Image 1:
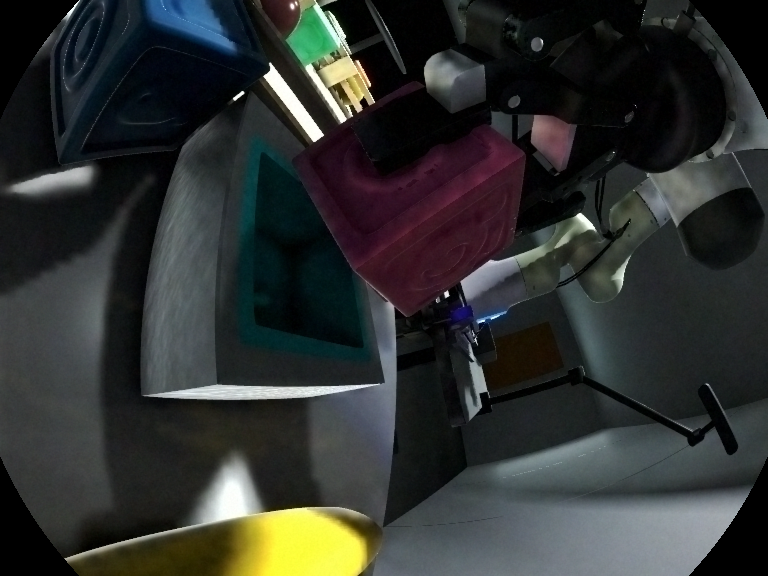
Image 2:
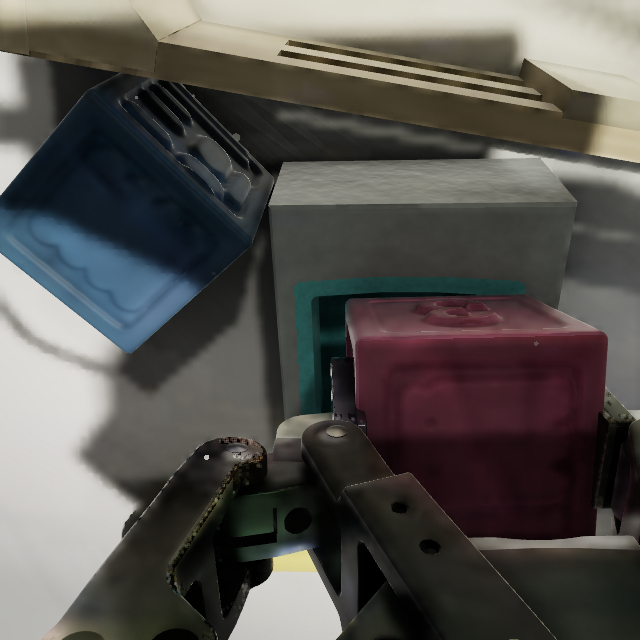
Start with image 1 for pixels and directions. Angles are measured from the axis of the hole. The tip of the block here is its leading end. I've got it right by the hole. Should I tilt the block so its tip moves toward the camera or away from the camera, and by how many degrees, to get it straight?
Tip away from the camera, 14.1°
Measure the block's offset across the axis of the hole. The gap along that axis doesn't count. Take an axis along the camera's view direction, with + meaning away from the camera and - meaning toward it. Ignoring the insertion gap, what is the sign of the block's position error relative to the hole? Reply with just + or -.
+
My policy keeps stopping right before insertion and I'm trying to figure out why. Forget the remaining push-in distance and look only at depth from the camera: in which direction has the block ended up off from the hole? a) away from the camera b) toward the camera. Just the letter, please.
a
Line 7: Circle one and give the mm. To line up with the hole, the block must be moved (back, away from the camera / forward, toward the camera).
Forward, toward the camera, 9 mm
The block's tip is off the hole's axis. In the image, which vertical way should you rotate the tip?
Up
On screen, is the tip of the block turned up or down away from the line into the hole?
down
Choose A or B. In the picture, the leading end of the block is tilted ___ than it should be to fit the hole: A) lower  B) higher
A
